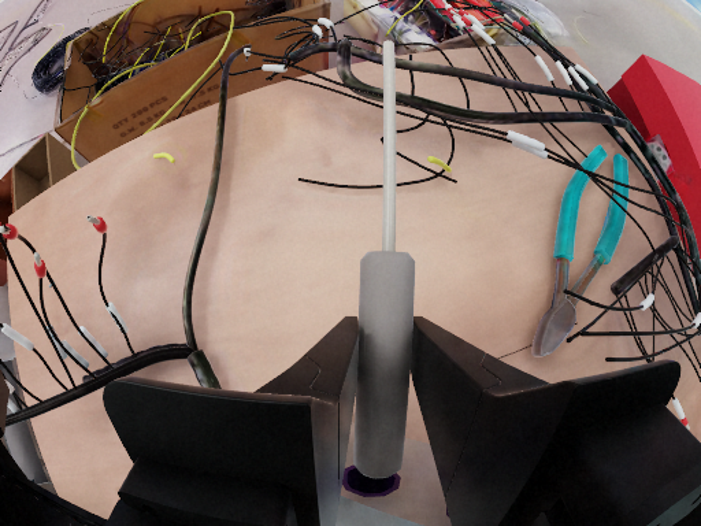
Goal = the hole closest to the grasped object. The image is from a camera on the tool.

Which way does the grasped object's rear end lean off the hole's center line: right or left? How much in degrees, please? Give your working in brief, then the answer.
Leading end at (377, 468)
50 mm back along its center line: (385, 329)
If it were straight, that would be at (390, 329)
The difference has a component of 4.4 px left
At about 3.29 px/mm, that's 4.4 / 3.29 = 1.3 mm
Its rear end leans asin(1.3 / 50) = 1° that way, so its leading end points right
Final answer: Left, 1 deg
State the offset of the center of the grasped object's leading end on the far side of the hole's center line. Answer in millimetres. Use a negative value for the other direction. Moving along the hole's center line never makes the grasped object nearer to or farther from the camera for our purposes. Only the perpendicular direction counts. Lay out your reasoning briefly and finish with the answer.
Leading end at (377, 468), hole at (370, 478)
Gap along the axis ≈ 6.5 mm
Pushed straight in, it lands at (376, 482)
Its miss has a component of 3.5 px toward the camera
Scale that way ≈ 1.59 px/mm
Offset = 3.5 / 1.59 = 2.2 mm
Final answer: -2.2
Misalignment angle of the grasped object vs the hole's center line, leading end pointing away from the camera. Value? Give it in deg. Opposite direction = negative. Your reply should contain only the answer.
-1
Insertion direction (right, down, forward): [-0.06, 1.00, -0.01]
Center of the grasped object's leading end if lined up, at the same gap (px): (371, 464)
